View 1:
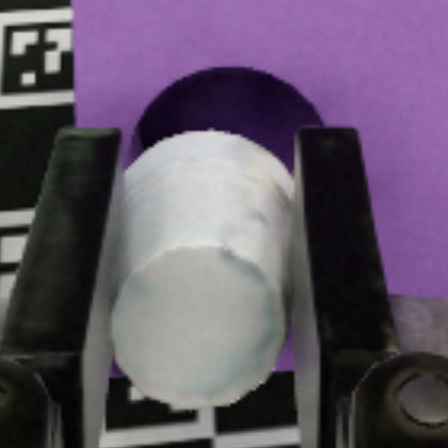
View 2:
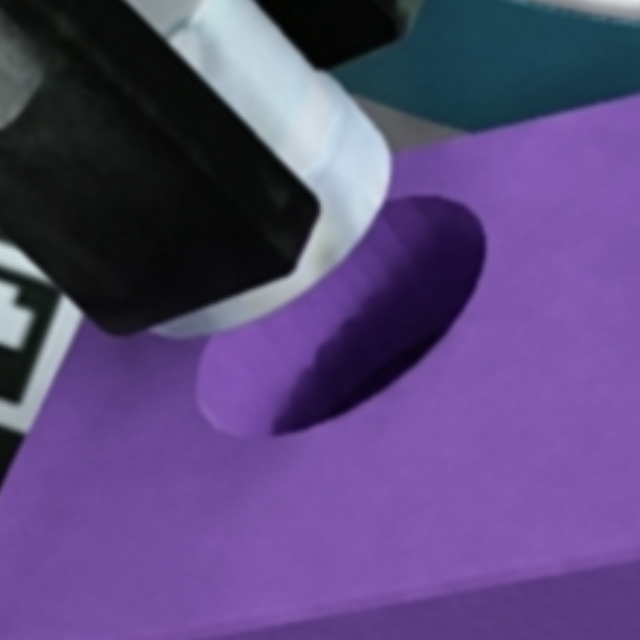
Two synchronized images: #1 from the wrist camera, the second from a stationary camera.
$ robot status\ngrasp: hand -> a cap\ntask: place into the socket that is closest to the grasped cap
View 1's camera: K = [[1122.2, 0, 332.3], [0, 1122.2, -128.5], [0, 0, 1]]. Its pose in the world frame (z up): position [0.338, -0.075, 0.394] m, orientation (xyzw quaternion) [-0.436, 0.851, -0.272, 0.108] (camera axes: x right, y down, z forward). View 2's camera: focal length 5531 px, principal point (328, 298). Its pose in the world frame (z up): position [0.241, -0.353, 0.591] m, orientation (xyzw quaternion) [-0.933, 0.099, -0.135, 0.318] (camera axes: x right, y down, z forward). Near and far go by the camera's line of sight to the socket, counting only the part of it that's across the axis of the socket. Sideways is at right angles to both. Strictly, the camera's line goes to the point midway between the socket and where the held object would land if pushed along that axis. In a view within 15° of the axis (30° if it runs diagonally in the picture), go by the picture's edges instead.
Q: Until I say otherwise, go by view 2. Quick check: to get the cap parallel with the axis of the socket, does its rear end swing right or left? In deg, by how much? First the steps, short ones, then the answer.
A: Leading end at (259, 230)
10 mm back along its center line: (198, 142)
If it were straight, that would be at (194, 142)
The difference has a component of 3.1 px right
At about 12.5 px/mm, that's 3.1 / 12.5 = 0.2 mm
Its rear end leans asin(0.2 / 10) = 1° that way, so its leading end points left
Answer: 1° left
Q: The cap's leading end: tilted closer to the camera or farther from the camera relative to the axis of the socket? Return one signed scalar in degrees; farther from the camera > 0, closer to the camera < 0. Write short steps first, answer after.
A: Leading end at (259, 230)
10 mm back along its center line: (198, 142)
If it were straight, that would be at (194, 142)
The difference has a component of 2.2 px closer to the camera
At about 5.89 px/mm, that's 2.2 / 5.89 = 0.4 mm
Its rear end leans asin(0.4 / 10) = 2° that way, so its leading end points farther from the camera
Answer: 2
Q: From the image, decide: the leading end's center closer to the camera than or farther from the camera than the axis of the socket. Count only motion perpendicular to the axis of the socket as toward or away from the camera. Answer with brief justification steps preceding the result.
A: View 2: leading end at (259, 230), socket at (339, 314)
View 1: leading end at (206, 224), socket at (230, 165)
Let g be the gap along the axis, d the offset away from view 2's camera, and s the offset to the right in view 2
s ≈ -1.2 mm
In view 2 it looks 9.3 mm out along the axis: 0.86 g + 0.51 d = 9.3
In view 1 it looks -2.7 mm across the axis (right is positive): -0.71 d - 0.71 s = -2.7
Solving: g = 7.8 mm, d = 5.0 mm
Answer: Farther
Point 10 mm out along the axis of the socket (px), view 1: (228, 201)
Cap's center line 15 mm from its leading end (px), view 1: (201, 284)
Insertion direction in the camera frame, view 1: [-0.07, -0.18, 0.98]
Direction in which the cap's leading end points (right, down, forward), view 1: [-0.08, -0.14, 0.99]
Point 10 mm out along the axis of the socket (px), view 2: (275, 227)
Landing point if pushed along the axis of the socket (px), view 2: (310, 298)
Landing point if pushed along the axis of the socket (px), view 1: (208, 195)
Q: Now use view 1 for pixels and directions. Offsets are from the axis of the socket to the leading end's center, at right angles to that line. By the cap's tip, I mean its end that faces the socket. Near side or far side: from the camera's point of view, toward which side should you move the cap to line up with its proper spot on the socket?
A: Near side
